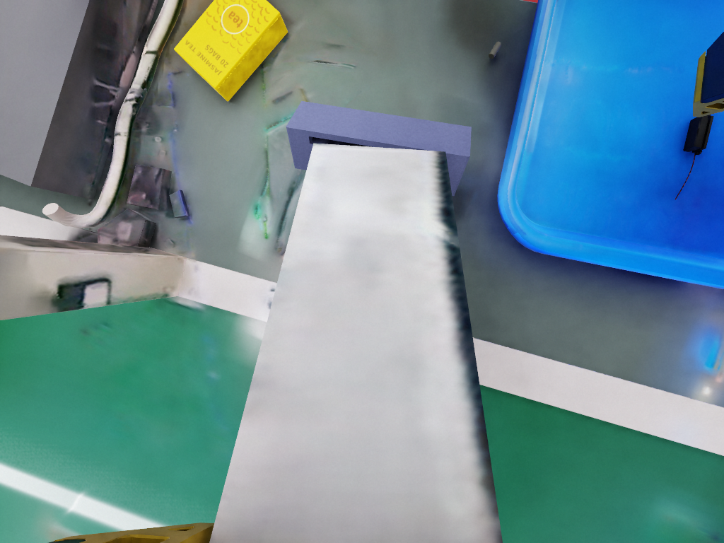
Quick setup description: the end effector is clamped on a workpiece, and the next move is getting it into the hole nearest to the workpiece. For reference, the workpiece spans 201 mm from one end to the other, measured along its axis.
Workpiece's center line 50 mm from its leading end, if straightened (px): (360, 211)
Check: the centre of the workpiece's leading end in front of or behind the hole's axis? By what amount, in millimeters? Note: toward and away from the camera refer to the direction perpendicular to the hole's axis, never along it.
In front, 22.7 mm
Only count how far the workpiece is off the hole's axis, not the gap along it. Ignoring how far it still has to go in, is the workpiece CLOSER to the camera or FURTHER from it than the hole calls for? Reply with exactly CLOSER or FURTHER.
CLOSER
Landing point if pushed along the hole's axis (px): (386, 125)
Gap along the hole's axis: 26.4 mm
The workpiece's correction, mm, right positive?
-10.7 mm
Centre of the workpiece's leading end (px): (379, 151)
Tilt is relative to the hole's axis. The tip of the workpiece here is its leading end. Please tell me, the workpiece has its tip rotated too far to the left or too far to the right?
Too far to the left.
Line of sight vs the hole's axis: 37.4 degrees
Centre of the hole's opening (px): (362, 148)
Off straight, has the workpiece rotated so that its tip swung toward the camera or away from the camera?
Away from the camera
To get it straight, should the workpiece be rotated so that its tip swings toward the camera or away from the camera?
Toward the camera
